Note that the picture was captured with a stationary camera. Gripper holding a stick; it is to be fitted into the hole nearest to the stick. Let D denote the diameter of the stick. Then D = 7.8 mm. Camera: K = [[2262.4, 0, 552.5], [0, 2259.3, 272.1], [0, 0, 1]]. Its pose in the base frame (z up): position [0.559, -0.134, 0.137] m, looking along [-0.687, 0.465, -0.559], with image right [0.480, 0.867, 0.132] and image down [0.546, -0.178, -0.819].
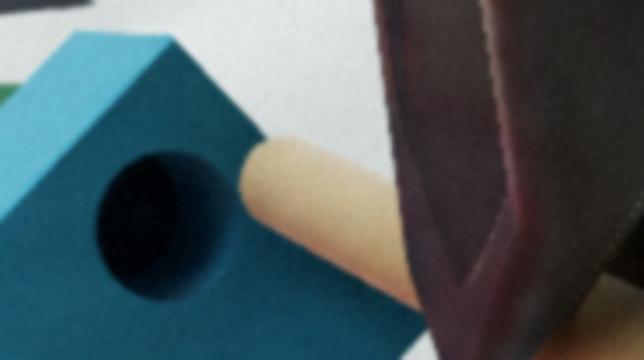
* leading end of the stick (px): [281, 180]
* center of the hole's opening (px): [169, 226]
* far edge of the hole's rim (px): [239, 241]
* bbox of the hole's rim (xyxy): [95, 151, 240, 301]
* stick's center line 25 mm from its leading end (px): [404, 241]
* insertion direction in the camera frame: [-0.49, -0.11, 0.87]
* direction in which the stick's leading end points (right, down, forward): [-0.46, -0.21, 0.86]
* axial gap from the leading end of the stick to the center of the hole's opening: 1.9 mm
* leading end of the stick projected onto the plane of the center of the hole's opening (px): [273, 178]
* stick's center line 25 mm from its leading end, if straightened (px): [413, 204]
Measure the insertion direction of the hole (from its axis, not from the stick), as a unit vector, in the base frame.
[-0.89, 0.00, -0.46]
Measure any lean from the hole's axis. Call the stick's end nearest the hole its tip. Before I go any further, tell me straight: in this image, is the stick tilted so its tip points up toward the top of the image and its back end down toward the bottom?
Yes
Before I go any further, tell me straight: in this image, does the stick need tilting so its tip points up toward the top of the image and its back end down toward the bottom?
No
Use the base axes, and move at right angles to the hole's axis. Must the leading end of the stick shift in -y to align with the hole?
yes
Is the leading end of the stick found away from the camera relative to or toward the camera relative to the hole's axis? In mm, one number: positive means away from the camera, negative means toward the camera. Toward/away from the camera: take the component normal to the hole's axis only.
7.9
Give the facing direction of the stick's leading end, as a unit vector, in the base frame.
[-0.93, 0.04, -0.37]
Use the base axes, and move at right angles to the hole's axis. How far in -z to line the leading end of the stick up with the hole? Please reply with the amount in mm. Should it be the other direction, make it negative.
2.2
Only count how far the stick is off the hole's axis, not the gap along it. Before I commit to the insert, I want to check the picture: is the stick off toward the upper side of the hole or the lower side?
It's off toward the upper side in the picture.
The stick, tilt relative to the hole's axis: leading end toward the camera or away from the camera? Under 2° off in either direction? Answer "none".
none
